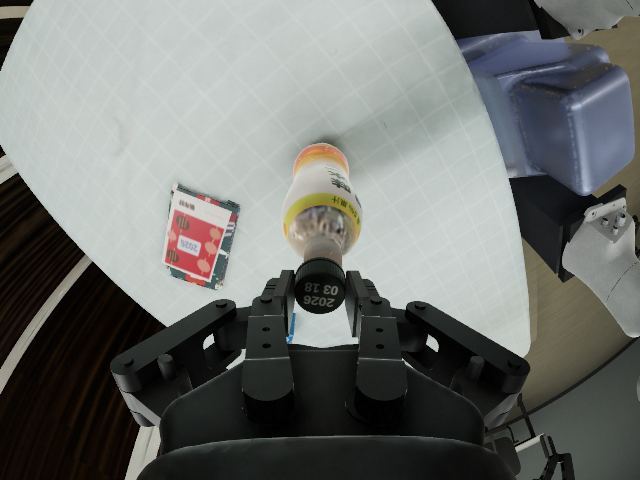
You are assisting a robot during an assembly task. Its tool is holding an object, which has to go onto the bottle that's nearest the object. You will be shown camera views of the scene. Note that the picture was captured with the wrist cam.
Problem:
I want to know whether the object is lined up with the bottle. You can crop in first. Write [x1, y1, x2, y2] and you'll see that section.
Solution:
[270, 220, 370, 320]
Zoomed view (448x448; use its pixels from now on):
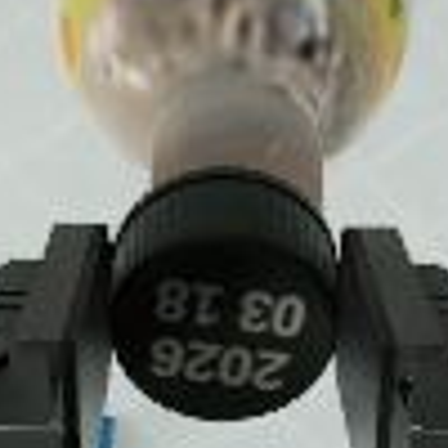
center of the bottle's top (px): (237, 210)
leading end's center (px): (224, 265)
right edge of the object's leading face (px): (337, 262)
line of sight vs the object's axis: 32 deg
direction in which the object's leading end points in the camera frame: [0.00, -0.41, 0.91]
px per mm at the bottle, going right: 7.1
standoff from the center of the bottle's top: 12 mm
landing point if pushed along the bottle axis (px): (223, 211)
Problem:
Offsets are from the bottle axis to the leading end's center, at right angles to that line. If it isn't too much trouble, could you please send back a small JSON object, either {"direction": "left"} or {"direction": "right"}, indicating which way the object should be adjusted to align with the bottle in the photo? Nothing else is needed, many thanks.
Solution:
{"direction": "right"}
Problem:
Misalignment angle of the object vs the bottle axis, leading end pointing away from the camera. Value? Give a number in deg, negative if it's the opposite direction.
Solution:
9
